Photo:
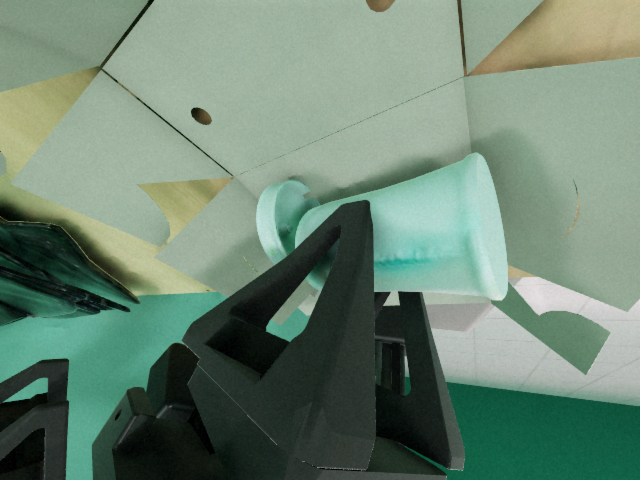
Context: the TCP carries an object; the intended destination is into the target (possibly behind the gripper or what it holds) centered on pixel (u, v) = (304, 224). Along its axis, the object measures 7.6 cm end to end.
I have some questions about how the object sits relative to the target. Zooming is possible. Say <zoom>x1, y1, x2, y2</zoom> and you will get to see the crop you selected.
<zoom>200, 70, 560, 430</zoom>
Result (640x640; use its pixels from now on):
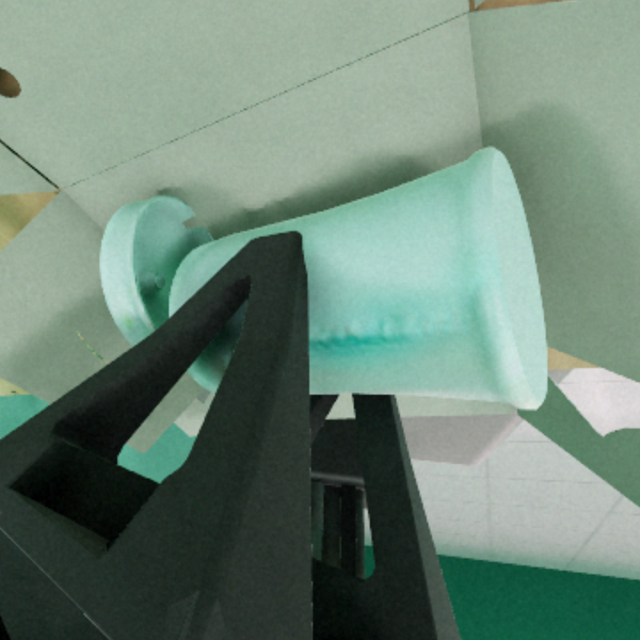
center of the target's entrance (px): [185, 274]
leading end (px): [225, 317]
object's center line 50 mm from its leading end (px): [386, 294]
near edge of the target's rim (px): [136, 279]
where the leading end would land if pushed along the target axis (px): [199, 321]
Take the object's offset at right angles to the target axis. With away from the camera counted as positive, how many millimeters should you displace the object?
-3 mm
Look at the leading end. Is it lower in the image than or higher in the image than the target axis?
lower
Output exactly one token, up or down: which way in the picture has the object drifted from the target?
down
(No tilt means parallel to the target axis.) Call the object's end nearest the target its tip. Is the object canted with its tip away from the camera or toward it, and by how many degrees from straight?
Tip away from the camera, 12°
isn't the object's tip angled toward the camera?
no
